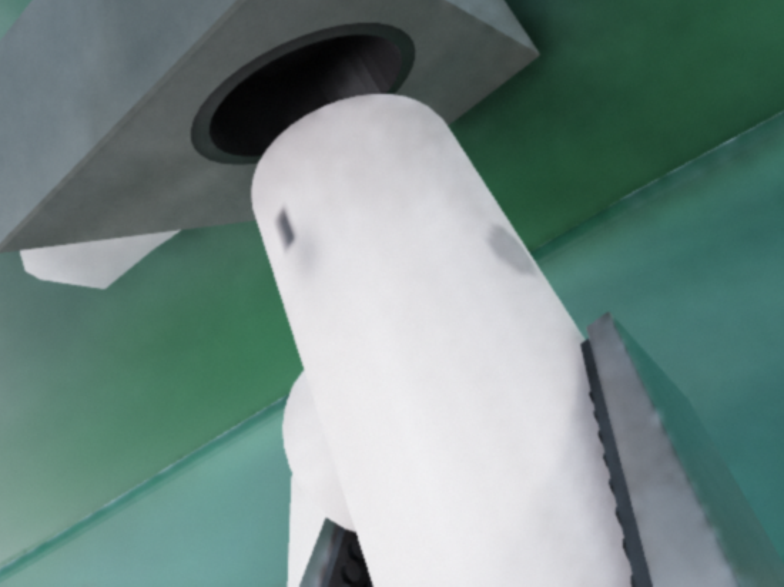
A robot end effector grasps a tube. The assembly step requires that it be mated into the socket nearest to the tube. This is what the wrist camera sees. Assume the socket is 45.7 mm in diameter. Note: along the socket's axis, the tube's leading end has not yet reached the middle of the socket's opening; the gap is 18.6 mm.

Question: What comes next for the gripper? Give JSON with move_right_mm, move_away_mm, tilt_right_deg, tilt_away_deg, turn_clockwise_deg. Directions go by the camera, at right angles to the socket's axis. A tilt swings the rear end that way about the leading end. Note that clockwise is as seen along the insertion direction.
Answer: {"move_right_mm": -0.8, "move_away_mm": -0.5, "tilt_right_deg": 3, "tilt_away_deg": 23, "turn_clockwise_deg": 0}
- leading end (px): [354, 167]
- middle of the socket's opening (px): [312, 100]
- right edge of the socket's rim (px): [401, 56]
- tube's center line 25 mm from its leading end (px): [395, 254]
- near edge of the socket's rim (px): [286, 53]
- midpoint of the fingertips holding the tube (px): [500, 460]
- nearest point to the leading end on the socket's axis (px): [350, 168]
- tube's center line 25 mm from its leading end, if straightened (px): [408, 264]
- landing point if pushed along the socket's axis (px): [316, 99]
